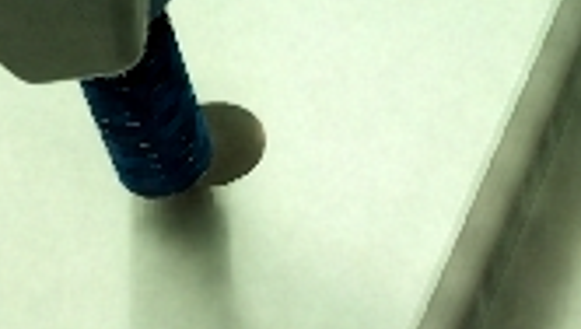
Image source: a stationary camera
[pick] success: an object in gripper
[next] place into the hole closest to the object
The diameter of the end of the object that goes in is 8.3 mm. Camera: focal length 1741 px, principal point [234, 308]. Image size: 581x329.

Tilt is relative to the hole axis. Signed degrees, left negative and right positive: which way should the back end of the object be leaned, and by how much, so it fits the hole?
+4.2°

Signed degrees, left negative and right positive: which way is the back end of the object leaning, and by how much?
-4.2°

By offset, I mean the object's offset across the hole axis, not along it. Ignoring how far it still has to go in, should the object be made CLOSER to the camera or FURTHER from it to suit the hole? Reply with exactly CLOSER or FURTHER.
FURTHER

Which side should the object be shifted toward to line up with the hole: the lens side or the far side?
the far side

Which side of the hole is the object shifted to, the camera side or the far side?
The camera side, 3.5 mm.

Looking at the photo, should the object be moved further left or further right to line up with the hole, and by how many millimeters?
Further right, 4.1 mm

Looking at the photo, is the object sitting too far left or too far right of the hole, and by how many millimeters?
Too far left, 4.1 mm
